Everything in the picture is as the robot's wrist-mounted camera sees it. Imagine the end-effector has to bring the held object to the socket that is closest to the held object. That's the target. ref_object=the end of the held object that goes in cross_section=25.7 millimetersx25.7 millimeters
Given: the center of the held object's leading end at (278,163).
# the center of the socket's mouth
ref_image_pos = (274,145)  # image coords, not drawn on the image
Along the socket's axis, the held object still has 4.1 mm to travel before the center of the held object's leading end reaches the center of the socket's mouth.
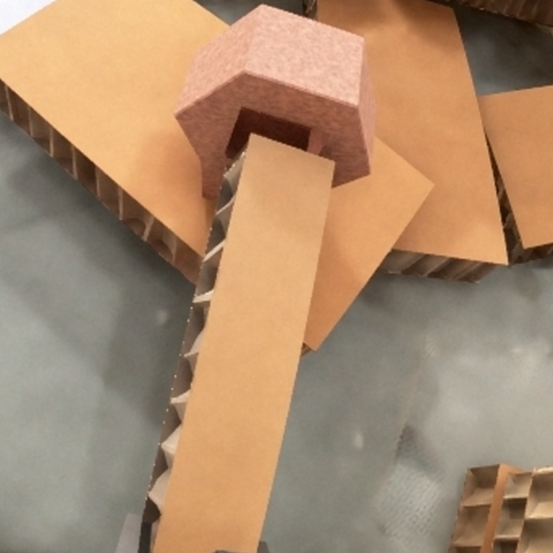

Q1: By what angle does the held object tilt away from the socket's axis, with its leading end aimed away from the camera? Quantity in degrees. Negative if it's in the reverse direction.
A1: -10

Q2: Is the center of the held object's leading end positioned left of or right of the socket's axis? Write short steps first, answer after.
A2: Leading end at (278,163), socket at (274,145)
Gap along the axis ≈ 4.1 mm
Pushed straight in, it lands at (280,152)
Its miss has a component of 7.3 px right
Scale that way ≈ 3.33 px/mm
Offset = 7.3 / 3.33 = 2.2 mm
Answer: right

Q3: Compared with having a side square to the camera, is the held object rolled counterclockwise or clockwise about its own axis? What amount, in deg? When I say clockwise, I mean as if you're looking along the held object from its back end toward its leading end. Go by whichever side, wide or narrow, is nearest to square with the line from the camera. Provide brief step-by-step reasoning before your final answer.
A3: Across its leading end, its midline runs from (238,149) to (317,176)
Square to the camera, that would run from (236,154) to (320,172)
So it's rolled about 15° clockwise
Answer: clockwise, 15°

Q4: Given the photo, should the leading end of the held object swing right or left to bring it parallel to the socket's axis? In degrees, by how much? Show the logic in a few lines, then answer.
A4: Leading end at (278,163)
50 mm back along its center line: (242,327)
If it were straight, that would be at (246,320)
The difference has a component of 2.4 px left
At about 3.77 px/mm, that's 2.4 / 3.77 = 0.6 mm
Its back end leans asin(0.6 / 50) = 1° that way, so its leading end points right
Answer: left, 1°

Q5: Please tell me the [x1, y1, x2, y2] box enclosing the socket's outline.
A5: [223, 106, 331, 180]

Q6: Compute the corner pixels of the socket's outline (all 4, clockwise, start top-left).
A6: (241,106), (331,133), (302,180), (223,156)

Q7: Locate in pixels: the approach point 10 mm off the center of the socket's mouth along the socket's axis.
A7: (268,172)

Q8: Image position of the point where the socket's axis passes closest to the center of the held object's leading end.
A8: (272,156)
